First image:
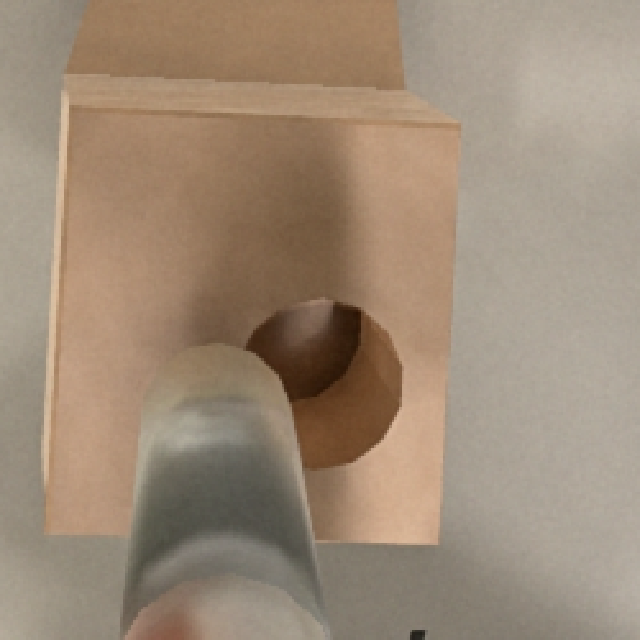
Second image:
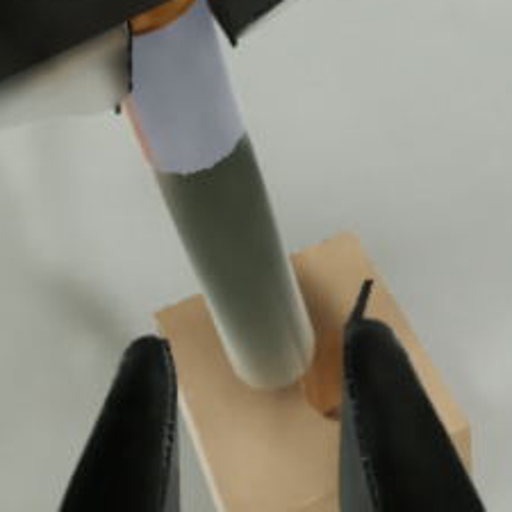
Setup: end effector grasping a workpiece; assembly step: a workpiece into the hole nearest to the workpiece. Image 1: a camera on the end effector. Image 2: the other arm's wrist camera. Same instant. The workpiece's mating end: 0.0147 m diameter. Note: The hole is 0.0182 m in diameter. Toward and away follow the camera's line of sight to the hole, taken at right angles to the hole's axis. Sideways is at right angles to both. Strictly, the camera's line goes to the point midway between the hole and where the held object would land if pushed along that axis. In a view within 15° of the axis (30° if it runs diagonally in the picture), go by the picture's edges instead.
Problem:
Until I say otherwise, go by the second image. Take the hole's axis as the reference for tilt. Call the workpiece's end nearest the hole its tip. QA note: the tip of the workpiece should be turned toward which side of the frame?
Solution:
Left

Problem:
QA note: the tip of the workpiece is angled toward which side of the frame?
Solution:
Right

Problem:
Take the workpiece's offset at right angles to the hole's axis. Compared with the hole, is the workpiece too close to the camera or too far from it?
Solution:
Too close

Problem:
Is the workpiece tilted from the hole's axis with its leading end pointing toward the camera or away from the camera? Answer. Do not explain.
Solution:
Away

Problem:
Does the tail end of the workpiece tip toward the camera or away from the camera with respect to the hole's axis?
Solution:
Toward

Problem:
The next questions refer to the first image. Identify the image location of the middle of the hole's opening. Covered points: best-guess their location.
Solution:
[319, 384]

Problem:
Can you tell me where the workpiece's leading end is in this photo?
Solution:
[216, 415]

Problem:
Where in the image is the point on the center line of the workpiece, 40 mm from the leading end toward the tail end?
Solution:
[222, 595]

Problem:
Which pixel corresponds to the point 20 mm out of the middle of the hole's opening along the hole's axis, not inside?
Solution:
[356, 450]

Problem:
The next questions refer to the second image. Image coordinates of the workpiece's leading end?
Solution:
[273, 350]

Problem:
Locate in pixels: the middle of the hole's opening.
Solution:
[350, 373]

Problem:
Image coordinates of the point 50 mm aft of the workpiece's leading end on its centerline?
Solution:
[199, 150]

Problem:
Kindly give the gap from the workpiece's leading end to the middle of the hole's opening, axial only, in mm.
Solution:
13.7 mm

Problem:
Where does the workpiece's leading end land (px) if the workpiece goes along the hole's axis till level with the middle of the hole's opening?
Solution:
[282, 399]

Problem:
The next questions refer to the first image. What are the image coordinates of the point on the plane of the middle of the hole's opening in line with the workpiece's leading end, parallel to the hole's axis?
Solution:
[201, 372]

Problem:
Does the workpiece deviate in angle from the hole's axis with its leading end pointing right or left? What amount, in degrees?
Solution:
Right, 5°

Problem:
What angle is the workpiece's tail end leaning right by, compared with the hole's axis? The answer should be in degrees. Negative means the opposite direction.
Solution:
-5
